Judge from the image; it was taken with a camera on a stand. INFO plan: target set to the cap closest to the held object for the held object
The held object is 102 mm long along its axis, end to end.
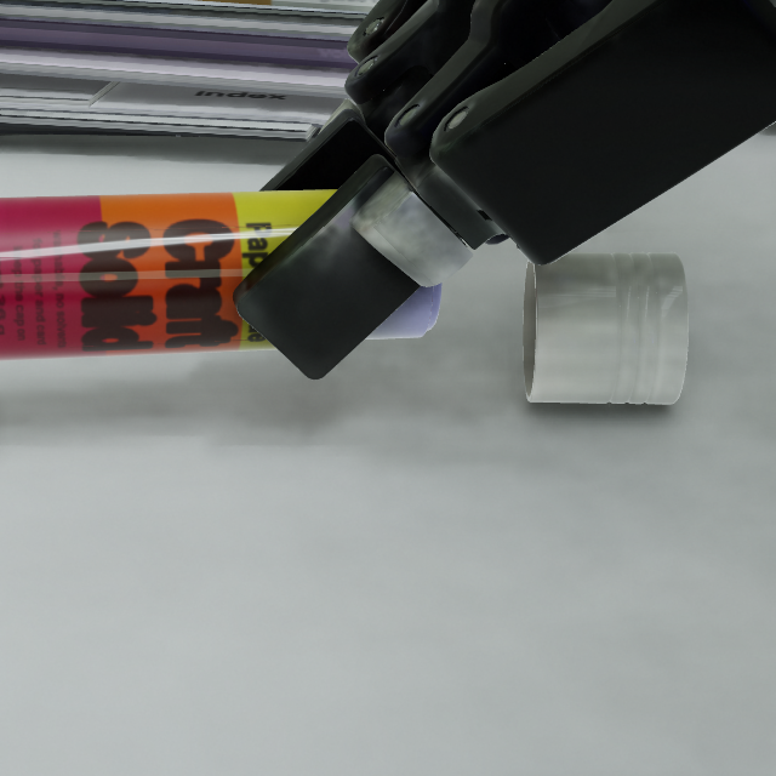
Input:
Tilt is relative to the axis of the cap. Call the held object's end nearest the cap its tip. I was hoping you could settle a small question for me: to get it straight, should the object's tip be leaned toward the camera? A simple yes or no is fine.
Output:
Yes
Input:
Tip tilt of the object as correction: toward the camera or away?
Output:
As correction, the tip should be tilted 11° toward the camera.
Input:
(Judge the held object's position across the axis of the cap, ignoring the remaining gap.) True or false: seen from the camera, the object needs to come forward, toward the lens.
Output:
False
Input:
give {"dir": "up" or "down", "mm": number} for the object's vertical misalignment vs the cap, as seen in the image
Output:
{"dir": "up", "mm": 12}
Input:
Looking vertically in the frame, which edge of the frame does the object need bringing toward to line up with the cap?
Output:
The bottom edge
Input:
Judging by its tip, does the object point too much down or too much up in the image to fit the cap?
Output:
up
